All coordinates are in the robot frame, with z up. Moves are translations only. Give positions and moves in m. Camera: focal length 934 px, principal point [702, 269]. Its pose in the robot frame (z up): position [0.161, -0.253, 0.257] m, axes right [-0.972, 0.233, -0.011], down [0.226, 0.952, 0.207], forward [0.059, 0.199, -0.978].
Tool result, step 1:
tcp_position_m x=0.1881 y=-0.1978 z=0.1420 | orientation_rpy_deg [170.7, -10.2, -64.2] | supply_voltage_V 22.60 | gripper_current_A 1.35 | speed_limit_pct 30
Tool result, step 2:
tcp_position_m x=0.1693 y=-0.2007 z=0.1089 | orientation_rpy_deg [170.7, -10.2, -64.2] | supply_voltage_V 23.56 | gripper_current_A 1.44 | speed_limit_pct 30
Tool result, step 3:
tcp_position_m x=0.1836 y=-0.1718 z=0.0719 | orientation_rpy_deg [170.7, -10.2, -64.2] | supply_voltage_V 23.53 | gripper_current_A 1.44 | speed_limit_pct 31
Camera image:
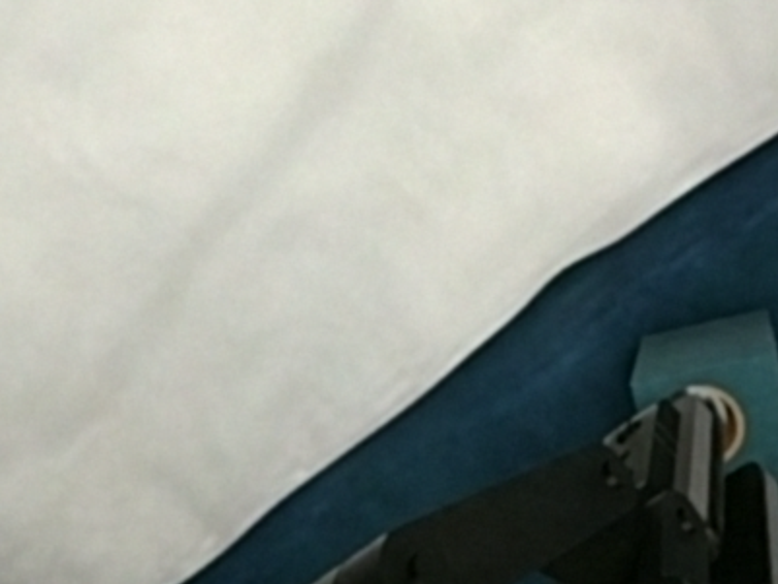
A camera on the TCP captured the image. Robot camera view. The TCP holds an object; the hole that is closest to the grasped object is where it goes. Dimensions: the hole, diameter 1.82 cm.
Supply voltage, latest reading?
23.53 V
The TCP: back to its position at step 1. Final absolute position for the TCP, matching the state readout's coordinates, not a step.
x=0.1881 y=-0.1978 z=0.1420
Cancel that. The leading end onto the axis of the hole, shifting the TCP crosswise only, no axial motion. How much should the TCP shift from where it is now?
x=-0.0003 y=0.0053 z=0.0000
